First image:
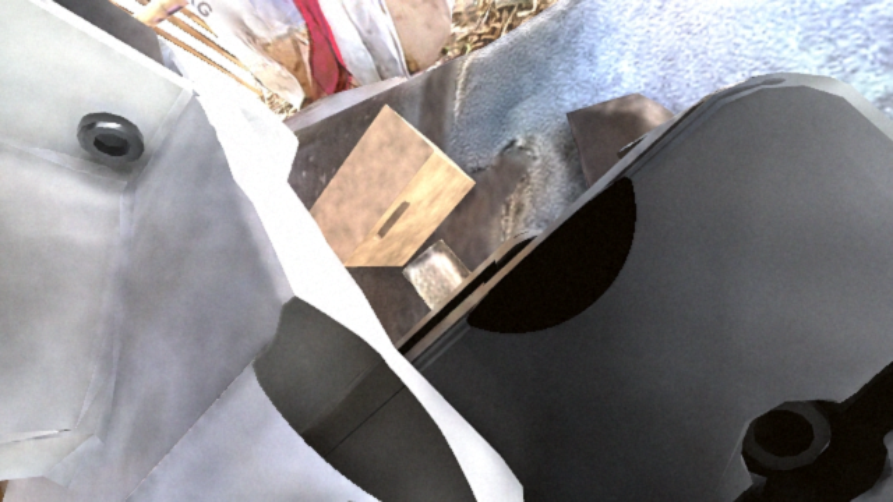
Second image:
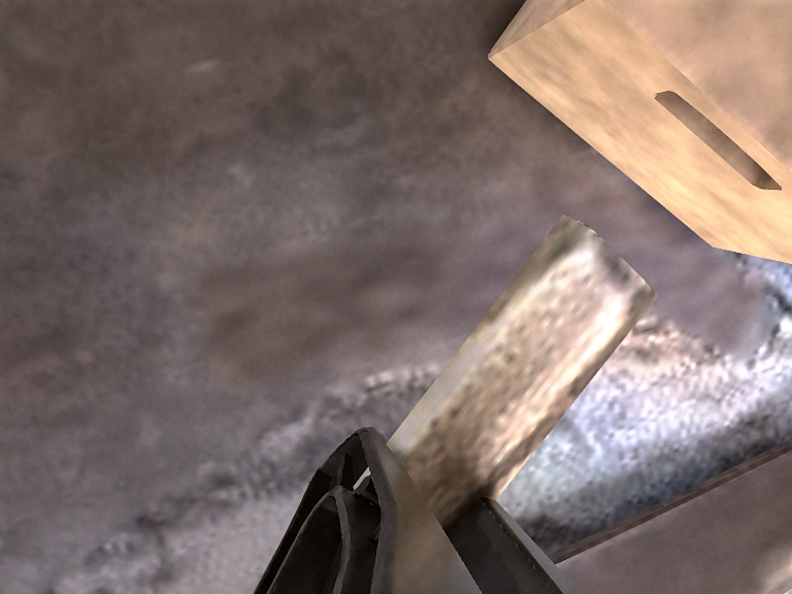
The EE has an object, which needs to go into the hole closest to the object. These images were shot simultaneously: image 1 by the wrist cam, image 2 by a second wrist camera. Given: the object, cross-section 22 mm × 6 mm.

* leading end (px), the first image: [422, 256]
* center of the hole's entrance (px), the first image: [391, 221]
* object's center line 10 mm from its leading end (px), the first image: [436, 273]
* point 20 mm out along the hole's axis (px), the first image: [418, 252]
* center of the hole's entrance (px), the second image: [718, 142]
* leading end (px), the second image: [613, 256]
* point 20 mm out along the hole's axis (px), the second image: [631, 254]
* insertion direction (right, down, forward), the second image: [0.59, -0.80, -0.09]
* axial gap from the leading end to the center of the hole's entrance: 21.5 mm
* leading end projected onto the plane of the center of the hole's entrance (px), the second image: [704, 139]
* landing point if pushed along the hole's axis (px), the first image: [393, 223]
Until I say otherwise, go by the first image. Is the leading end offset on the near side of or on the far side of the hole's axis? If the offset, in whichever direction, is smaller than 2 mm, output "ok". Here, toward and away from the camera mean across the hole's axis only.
far side
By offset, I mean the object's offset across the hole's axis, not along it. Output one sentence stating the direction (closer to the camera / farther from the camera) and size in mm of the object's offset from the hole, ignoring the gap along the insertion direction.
The object is 2.6 mm farther from the camera.
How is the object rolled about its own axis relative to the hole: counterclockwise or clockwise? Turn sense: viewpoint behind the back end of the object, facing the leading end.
clockwise
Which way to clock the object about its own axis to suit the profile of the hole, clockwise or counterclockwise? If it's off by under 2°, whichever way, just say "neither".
counterclockwise
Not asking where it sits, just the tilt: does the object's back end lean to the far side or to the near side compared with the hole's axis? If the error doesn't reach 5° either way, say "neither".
neither
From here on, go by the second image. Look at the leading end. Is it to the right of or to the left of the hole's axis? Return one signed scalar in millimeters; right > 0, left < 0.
-1.8
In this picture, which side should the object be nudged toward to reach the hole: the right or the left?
It should be nudged toward the right.
